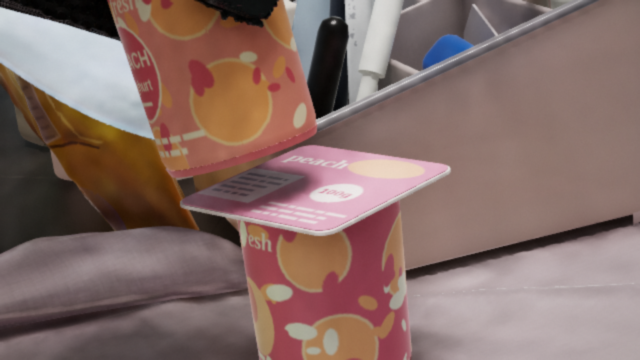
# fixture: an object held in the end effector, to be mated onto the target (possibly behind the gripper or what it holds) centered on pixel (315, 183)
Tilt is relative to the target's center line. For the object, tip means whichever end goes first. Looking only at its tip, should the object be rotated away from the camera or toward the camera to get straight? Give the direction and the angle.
Away from the camera, 10°
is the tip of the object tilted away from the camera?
no
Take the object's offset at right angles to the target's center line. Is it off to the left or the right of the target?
left
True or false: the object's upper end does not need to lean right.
false
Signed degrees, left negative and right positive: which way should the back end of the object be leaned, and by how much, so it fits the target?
+10°
